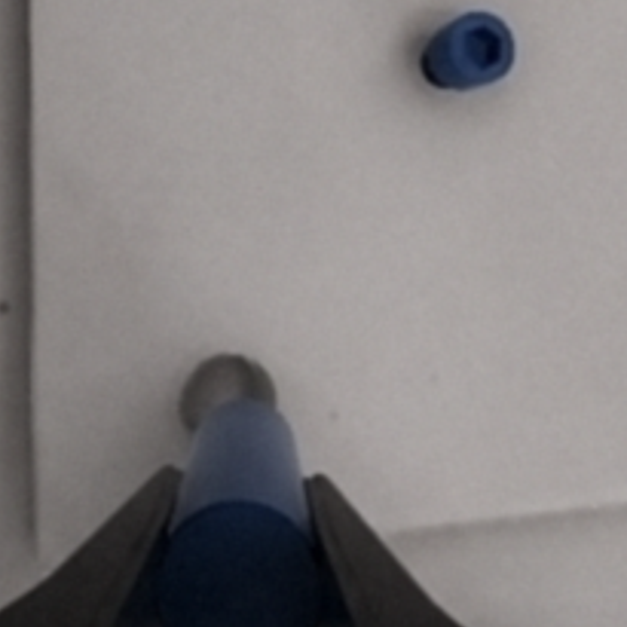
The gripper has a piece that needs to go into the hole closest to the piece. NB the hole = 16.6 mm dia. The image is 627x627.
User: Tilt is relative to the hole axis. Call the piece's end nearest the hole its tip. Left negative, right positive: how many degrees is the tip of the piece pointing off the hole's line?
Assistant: 15°

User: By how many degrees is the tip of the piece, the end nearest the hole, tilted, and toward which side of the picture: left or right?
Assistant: 15° to the right

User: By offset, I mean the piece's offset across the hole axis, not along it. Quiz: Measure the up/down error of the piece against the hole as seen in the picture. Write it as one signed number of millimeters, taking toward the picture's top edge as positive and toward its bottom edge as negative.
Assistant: -4.5 mm
